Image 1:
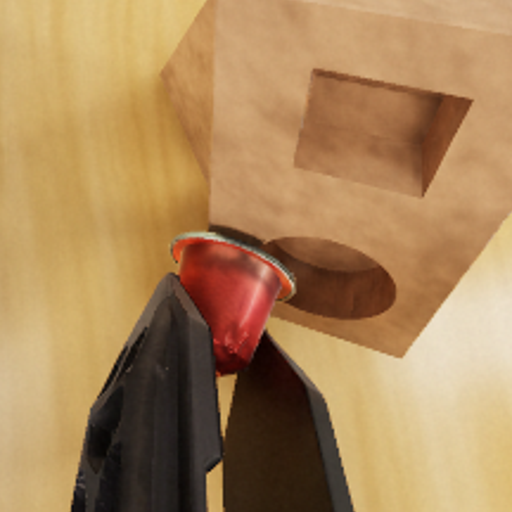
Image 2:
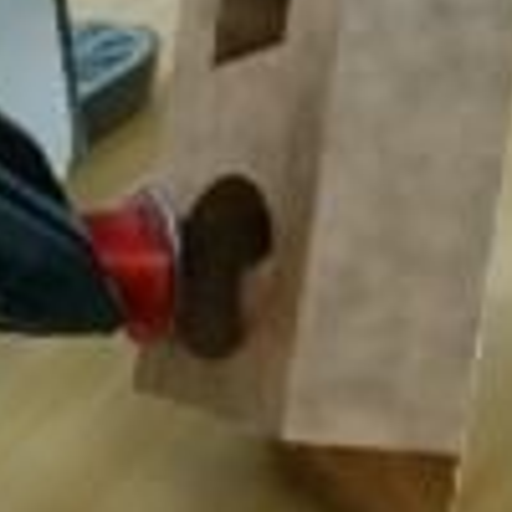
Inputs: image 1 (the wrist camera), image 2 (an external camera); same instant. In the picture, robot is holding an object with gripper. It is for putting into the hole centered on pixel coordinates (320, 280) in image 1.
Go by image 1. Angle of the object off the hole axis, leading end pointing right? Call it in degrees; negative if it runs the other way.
0
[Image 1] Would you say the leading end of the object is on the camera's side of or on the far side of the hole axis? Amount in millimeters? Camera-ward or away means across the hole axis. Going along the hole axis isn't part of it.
0.4 mm to the far side
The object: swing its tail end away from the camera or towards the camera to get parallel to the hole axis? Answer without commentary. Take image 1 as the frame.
Towards
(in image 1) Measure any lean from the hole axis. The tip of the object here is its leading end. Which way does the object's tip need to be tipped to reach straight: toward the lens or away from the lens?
Away from the lens, by 7°.
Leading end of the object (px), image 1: (231, 266)
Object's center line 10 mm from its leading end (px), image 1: (220, 299)
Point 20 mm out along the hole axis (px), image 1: (309, 352)
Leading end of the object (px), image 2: (147, 266)
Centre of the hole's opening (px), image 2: (217, 269)
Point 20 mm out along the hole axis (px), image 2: (125, 259)
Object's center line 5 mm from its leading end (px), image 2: (126, 266)
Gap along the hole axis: 3.7 mm
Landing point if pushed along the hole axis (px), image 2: (162, 267)
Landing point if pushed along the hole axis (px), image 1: (235, 255)
